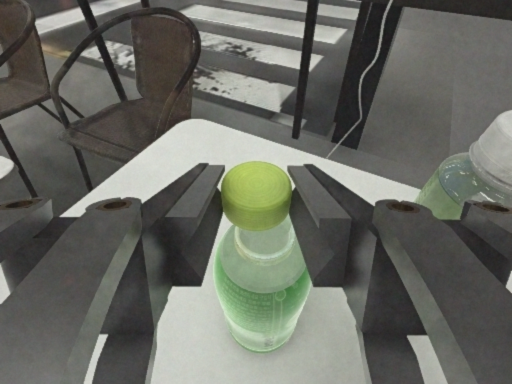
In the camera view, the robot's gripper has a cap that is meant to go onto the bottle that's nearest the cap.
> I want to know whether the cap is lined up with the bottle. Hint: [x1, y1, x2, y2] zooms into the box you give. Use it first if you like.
[180, 150, 320, 290]
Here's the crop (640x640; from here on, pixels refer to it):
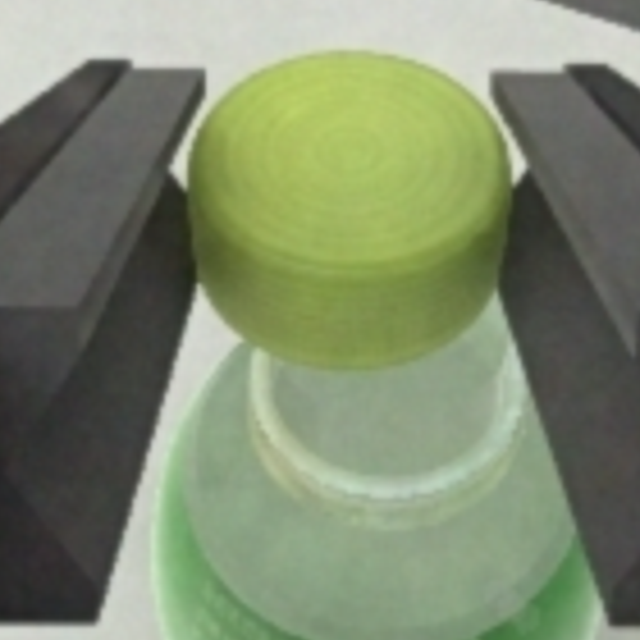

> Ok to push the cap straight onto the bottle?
Not yet. Move the cap 4.2 mm right and 2.0 mm toward the camera. Then push it straight on.

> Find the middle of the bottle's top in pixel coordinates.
(389, 311)

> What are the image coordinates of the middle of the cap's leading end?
(348, 242)

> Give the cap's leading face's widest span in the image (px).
310 px

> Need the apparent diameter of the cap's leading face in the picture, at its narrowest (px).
237 px

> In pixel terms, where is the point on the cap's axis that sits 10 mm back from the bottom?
(349, 172)

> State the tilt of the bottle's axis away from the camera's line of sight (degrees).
35°

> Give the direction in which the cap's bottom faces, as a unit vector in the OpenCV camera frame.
[0.00, 0.68, 0.73]

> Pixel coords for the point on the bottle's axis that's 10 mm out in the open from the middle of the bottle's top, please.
(391, 251)

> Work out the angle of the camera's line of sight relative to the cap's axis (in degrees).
40°

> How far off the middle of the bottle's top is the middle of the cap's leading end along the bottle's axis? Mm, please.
8.8 mm

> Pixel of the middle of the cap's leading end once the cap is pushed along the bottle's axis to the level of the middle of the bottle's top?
(348, 295)

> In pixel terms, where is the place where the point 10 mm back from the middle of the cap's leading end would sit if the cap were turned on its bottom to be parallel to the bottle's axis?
(348, 174)

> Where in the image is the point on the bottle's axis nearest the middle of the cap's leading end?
(391, 259)

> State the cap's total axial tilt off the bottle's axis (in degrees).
2°
